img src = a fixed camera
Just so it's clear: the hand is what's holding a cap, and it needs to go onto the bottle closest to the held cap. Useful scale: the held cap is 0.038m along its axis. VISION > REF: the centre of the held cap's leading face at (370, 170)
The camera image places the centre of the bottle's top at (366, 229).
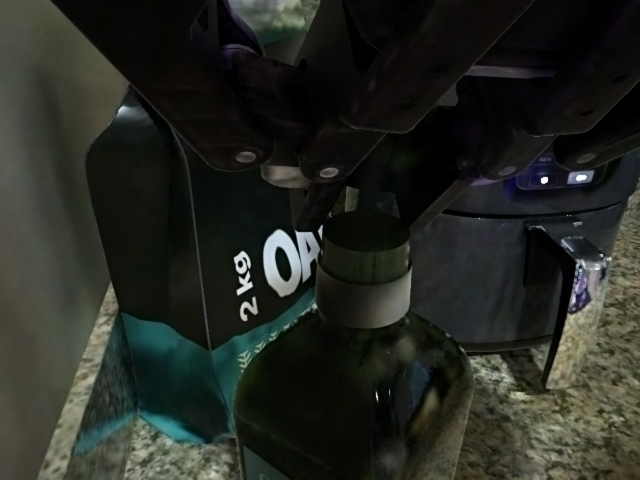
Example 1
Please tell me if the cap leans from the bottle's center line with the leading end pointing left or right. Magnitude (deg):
left, 4.8 degrees
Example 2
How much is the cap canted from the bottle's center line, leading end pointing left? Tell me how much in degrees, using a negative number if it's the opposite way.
4.8
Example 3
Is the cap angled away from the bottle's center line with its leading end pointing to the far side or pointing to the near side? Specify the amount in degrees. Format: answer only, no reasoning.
near side, 1.2 degrees
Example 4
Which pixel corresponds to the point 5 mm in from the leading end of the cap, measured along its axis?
(372, 153)
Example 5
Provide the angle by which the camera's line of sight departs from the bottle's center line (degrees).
61.6 degrees
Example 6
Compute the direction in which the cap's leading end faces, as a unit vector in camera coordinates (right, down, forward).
[-0.09, 0.87, 0.49]
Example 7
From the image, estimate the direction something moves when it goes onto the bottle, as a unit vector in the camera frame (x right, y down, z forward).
[-0.01, 0.87, 0.50]
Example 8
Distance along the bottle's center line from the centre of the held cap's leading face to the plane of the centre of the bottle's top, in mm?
19.6 mm
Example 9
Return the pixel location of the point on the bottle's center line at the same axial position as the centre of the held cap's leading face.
(369, 170)
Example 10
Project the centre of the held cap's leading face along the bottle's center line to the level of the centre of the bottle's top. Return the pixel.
(366, 230)
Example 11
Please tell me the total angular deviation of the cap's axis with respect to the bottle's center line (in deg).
5.0 degrees
